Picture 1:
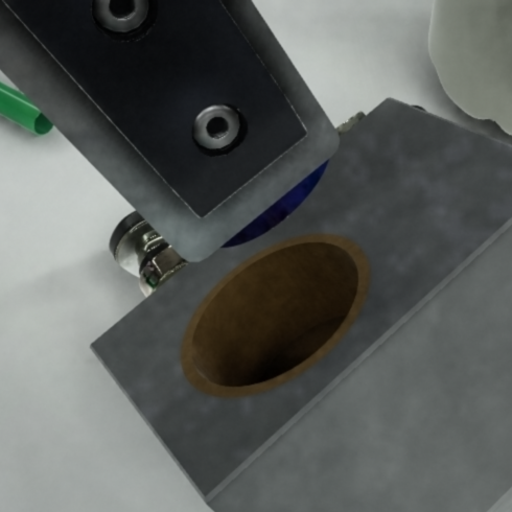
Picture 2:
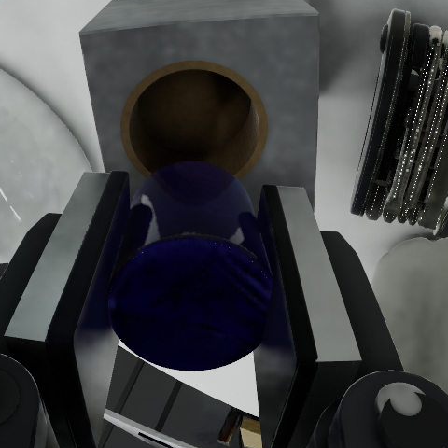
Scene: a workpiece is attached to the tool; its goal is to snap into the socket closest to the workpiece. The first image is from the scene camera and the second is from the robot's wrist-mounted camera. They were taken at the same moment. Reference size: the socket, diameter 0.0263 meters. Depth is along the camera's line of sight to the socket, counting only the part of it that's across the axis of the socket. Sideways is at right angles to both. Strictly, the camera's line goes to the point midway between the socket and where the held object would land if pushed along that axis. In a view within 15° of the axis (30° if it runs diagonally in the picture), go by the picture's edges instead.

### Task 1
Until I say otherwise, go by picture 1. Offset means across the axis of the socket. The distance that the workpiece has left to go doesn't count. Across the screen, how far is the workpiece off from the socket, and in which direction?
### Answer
9 mm to the right
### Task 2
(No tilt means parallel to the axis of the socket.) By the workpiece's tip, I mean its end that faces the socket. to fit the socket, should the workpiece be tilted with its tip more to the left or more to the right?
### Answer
left
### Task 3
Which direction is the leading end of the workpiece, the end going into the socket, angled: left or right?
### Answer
right
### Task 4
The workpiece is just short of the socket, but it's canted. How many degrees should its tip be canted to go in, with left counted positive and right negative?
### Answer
+8°
